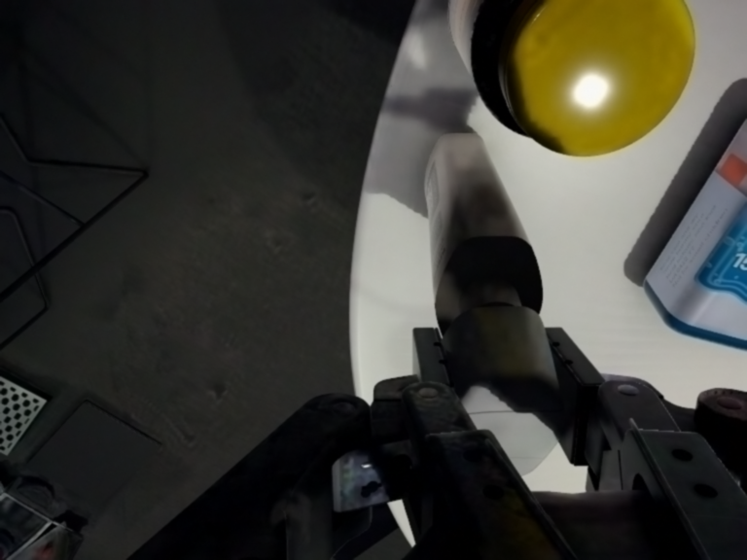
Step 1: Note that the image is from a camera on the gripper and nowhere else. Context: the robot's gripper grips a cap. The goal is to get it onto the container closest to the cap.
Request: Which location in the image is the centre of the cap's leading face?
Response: (490, 363)
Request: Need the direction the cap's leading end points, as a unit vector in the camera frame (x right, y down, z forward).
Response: [-0.01, -0.68, 0.73]
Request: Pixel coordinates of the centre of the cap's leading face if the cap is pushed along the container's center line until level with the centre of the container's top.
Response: (486, 348)
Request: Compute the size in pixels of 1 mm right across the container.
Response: 3.6
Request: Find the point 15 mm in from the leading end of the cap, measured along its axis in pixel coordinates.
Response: (499, 408)
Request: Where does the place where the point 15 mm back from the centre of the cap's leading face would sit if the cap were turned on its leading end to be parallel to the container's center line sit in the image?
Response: (498, 401)
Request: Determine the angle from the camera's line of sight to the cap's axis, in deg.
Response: 52
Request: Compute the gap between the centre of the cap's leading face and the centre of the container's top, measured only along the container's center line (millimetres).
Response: 6.4
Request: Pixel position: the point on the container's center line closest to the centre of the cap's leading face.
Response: (499, 342)
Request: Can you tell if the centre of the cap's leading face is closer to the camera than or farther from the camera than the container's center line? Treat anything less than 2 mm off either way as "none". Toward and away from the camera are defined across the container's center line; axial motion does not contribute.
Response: Farther
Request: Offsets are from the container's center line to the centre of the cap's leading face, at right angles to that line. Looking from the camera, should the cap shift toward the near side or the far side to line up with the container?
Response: Near side
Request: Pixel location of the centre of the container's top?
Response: (495, 328)
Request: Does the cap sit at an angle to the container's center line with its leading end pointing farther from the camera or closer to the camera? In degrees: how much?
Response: 11° closer
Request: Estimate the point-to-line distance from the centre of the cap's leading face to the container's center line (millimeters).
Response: 7.6
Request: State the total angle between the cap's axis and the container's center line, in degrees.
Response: 11
